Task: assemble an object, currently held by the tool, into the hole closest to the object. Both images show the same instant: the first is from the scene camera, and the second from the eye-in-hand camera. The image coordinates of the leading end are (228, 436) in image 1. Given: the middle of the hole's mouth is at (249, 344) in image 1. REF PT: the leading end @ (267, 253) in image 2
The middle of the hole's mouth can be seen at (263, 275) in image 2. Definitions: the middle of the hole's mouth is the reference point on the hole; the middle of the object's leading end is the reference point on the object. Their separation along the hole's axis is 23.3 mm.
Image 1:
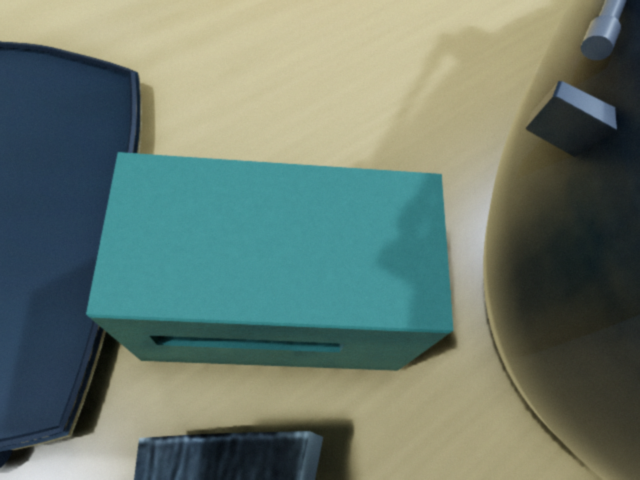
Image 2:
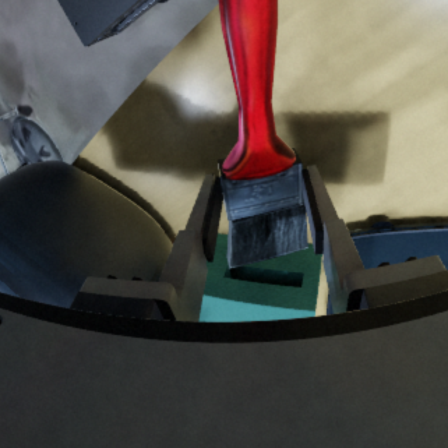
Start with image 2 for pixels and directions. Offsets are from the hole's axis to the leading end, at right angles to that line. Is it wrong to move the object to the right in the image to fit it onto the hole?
Yes

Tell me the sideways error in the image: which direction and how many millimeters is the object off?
Right, 3.6 mm

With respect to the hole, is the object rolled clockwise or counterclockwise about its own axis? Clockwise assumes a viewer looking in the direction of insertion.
Counterclockwise

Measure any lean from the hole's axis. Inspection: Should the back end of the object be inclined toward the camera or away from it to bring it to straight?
The back end should be inclined 5° away from the camera.

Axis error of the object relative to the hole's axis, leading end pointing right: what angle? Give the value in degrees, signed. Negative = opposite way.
1
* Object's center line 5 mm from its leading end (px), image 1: (226, 457)
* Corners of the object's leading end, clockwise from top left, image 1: (139, 435), (309, 430), (323, 436), (160, 441)
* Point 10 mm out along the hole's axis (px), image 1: (246, 382)
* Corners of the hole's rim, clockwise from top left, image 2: (228, 263), (303, 272), (301, 287), (223, 277)
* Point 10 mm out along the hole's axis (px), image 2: (262, 266)
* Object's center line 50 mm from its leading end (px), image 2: (262, 195)
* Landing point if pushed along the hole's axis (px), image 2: (269, 275)
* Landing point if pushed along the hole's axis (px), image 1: (236, 344)
